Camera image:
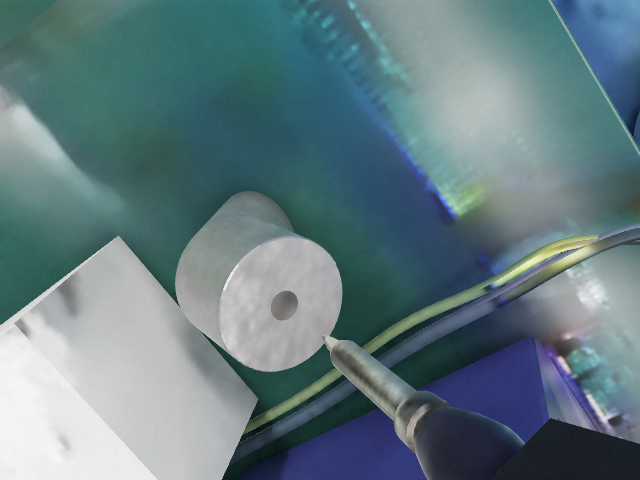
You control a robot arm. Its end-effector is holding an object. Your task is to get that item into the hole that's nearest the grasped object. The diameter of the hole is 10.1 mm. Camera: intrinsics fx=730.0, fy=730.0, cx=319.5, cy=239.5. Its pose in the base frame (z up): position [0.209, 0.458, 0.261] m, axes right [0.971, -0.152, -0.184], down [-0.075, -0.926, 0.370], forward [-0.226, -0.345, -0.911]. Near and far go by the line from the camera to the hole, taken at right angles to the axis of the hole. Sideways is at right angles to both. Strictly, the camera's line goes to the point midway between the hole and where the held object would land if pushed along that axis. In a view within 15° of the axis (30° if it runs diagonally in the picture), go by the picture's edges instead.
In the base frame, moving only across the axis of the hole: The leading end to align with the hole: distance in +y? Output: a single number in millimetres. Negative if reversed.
0.9
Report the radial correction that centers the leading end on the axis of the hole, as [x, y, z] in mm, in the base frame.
[1.3, 0.9, -1.2]
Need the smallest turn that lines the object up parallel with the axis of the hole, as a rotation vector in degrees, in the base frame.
[4, 10, -4]
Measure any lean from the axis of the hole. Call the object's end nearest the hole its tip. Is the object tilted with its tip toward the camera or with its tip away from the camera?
It's tilted 11° with its tip away from the camera.
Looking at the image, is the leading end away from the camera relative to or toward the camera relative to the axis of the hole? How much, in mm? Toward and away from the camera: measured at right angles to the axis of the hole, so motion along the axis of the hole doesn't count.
Toward, 0.5 mm
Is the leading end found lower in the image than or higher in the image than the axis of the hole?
Lower
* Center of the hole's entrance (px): [284, 305]
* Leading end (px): [322, 335]
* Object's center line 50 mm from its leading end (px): [400, 401]
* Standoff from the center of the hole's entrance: 25.6 mm
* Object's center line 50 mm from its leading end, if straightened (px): [434, 404]
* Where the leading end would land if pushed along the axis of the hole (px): [280, 310]
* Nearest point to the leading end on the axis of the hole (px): [327, 331]
